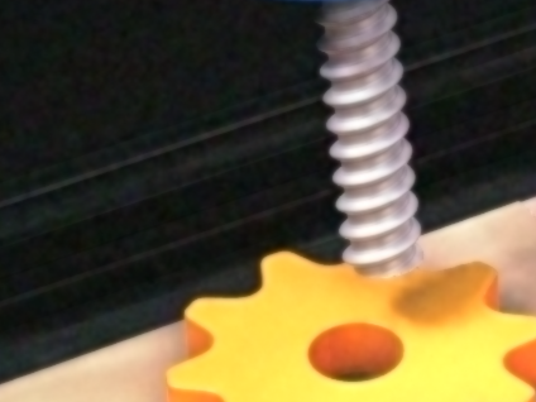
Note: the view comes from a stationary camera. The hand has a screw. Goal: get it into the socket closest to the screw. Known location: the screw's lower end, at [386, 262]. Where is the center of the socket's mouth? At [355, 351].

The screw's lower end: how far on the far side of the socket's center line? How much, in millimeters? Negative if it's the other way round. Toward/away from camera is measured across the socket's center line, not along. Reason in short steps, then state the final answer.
Lower end at [386, 262], socket at [355, 351]
Gap along the axis ≈ 9.6 mm
Pushed straight in, it lands at [389, 316]
Its miss has a component of 32.6 px away from the camera
Scale that way ≈ 4.37 px/mm
Offset = 32.6 / 4.37 = 7.5 mm
Final answer: 7.5
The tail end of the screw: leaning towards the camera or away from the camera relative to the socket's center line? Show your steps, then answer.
If it were straight, the screw would be seen about 53° from end-on
It's seen about 65° from end-on
Its tail end leans 65 - 53 = 12° away from the camera, so its lower end points towards the camera
Final answer: away
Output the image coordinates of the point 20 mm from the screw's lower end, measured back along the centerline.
[371, 131]
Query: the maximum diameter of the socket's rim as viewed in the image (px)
96
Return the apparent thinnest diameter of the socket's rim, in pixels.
59
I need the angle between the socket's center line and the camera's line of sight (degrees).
52
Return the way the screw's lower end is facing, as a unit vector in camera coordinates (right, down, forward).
[0.11, 0.89, 0.43]
